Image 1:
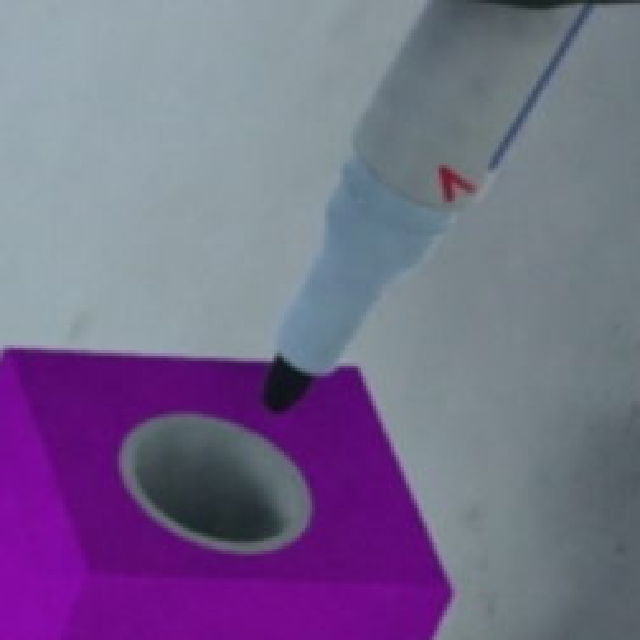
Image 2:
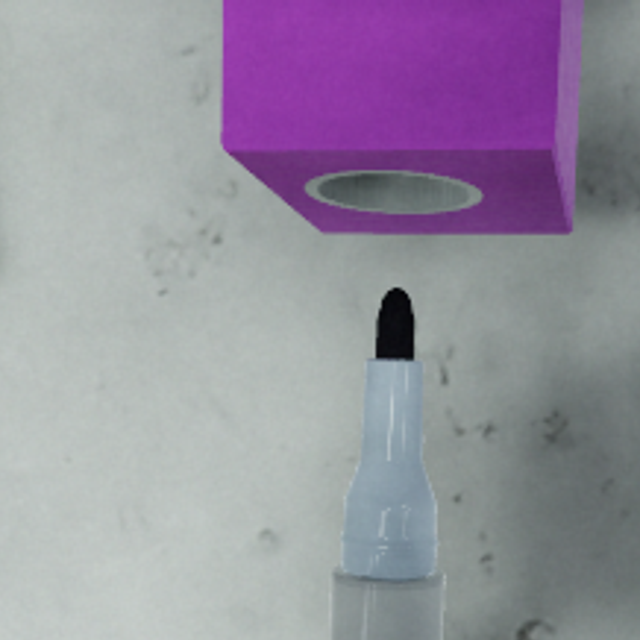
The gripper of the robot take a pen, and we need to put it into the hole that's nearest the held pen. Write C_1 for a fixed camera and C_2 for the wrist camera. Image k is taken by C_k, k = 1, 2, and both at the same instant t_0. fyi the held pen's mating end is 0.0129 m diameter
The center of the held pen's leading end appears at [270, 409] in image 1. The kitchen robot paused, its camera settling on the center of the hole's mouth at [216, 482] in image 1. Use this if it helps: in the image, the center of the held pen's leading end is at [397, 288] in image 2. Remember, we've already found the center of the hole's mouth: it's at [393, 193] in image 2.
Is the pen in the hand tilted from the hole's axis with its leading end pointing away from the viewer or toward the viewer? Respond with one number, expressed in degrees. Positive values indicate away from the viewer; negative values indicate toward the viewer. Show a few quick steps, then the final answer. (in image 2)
If it were straight, the pen would be seen about 81° from end-on
It's seen about 88° from end-on
Its tail end leans 88 - 81 = 7° away from the viewer, so its leading end points toward the viewer
Answer: -7
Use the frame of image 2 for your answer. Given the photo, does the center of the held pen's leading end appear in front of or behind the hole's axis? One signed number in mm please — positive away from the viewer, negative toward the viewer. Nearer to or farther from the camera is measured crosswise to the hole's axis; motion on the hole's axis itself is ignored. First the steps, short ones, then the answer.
Image 2: leading end at [397, 288], hole at [393, 193]
Image 1: leading end at [270, 409], hole at [216, 482]
Let g be the gap along the axis, d the offset away from image 2's camera, and s the offset to the right in image 2
s ≈ 0.6 mm
In image 2 it looks 9.5 mm out along the axis: 0.97 g + 0.22 d = 9.5
In image 1 it looks 2.0 mm across the axis (right is positive): 0.94 d - 0.34 s = 2.0
Solving: g = 9.3 mm, d = 2.3 mm
Answer: 2.3
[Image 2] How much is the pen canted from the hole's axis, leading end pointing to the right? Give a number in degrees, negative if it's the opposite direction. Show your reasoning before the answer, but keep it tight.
Leading end at [397, 288]
30 mm back along its center line: [388, 561]
If it were straight, that would be at [389, 565]
The difference has a component of 0.9 px to the left
At about 8.9 px/mm, that's 0.9 / 8.9 = 0.1 mm
Its tail end leans asin(0.1 / 30) = 0° that way
Answer: 0
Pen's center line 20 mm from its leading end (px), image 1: [363, 253]
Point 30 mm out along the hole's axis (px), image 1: [318, 240]
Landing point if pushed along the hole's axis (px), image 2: [399, 199]
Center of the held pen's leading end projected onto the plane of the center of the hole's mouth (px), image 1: [239, 482]
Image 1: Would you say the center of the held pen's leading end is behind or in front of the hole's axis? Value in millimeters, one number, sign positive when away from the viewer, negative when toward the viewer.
1.4
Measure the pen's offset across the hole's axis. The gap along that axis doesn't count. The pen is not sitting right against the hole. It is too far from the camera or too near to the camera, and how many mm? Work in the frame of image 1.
Too far from the camera, by 1.4 mm.
